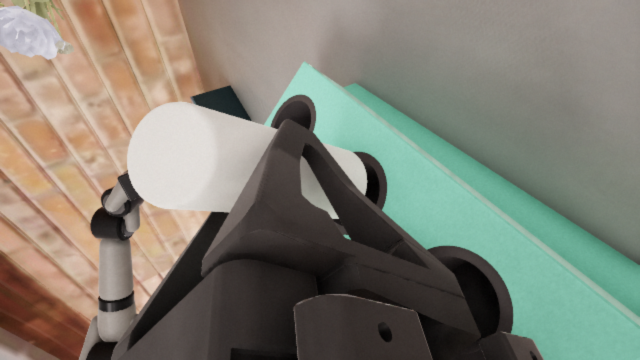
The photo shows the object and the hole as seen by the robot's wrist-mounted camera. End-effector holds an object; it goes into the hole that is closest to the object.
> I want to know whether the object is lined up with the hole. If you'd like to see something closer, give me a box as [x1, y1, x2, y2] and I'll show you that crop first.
[90, 0, 430, 340]
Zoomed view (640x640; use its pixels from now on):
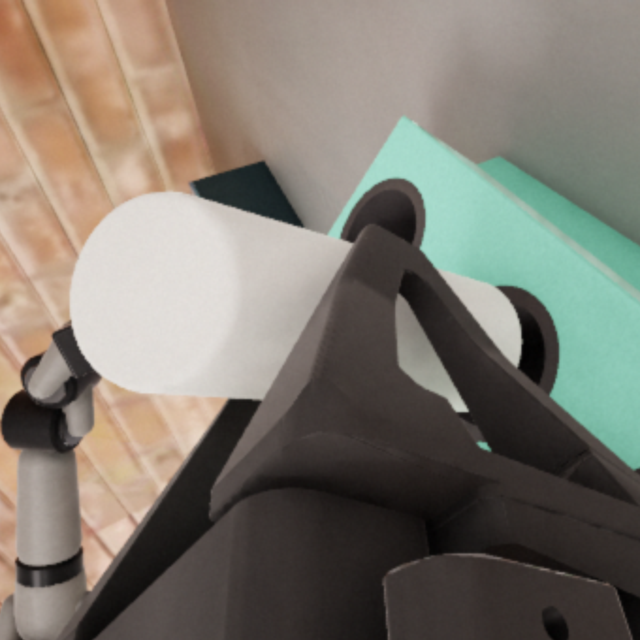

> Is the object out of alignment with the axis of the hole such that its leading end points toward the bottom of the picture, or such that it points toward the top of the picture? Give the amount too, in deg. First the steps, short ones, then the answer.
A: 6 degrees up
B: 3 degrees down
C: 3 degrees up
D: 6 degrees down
Leading end at [470, 346]
50 mm back along its center line: [313, 319]
If it were straight, that would be at [319, 295]
The difference has a component of 24.3 px toward the bottom of the picture
At about 4.88 px/mm, that's 24.3 / 4.88 = 5.0 mm
Its back end leans asin(5.0 / 50) = 6° that way, so its leading end points toward the top of the picture
=> A

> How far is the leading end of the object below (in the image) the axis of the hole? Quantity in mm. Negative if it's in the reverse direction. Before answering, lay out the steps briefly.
Leading end at [470, 346], hole at [489, 361]
Gap along the axis ≈ 9.0 mm
Pushed straight in, it lands at [490, 353]
Its miss has a component of 8.3 px toward the top of the picture
Scale that way ≈ 3.67 px/mm
Offset = 8.3 / 3.67 = 2.3 mm
=> -2.3
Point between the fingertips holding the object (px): [345, 292]
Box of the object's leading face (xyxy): [424, 282, 523, 411]
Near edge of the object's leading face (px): [521, 363]
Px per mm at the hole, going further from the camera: 2.9
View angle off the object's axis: 41 degrees
